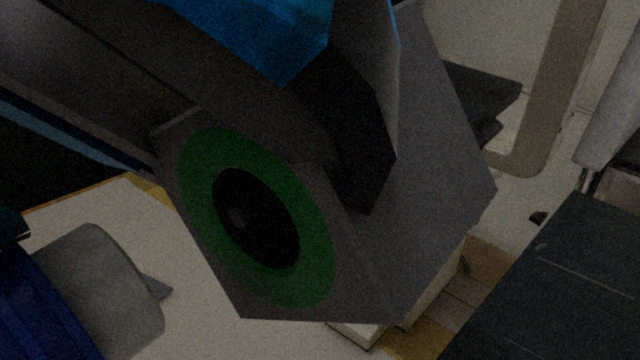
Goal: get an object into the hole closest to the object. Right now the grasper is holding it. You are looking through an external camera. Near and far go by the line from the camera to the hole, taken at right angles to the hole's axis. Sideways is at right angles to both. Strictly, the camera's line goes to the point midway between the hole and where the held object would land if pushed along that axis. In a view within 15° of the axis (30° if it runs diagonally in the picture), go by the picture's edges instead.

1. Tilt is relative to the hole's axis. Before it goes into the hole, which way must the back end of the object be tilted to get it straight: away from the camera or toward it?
The back end must be tilted 8° toward the camera.

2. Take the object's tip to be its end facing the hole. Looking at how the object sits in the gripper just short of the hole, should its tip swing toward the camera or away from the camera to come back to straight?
Its tip should swing 8° away from the camera.

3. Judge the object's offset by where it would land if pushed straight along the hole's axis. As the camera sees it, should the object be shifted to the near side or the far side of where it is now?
the near side

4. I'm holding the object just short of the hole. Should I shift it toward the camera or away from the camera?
I should shift it toward the camera.
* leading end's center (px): (127, 277)
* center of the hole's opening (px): (250, 222)
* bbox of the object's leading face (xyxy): [87, 220, 168, 332]
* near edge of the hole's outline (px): (280, 201)
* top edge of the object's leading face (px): (88, 222)
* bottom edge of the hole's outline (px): (287, 272)
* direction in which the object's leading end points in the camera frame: [0.68, -0.49, 0.55]
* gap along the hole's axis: 34 mm
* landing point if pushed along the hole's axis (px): (228, 205)
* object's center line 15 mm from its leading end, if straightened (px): (69, 318)
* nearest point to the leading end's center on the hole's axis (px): (151, 299)
